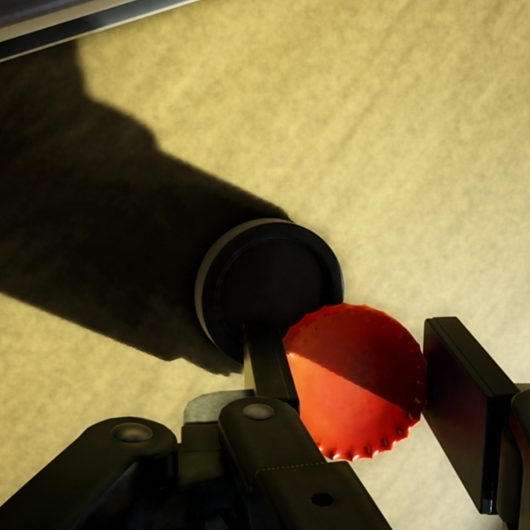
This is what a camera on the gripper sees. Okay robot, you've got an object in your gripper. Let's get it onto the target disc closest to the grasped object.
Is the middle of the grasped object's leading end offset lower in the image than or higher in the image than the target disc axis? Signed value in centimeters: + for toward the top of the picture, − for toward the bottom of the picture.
-1.58

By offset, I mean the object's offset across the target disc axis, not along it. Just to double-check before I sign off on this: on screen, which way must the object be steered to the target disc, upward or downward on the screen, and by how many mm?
Upward, 15.8 mm

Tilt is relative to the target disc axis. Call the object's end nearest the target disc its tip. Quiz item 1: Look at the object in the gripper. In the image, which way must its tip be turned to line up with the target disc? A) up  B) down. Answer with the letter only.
A

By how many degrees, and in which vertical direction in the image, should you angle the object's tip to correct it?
1.6° up

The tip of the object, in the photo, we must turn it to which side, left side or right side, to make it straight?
left
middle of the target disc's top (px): (275, 297)
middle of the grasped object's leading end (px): (345, 377)
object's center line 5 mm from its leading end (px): (350, 384)
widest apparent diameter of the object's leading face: 154 px
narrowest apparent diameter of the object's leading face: 147 px
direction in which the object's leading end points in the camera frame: [-0.02, -0.13, 0.99]
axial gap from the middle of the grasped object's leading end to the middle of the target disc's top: 0.85 cm
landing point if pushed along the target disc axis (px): (328, 364)
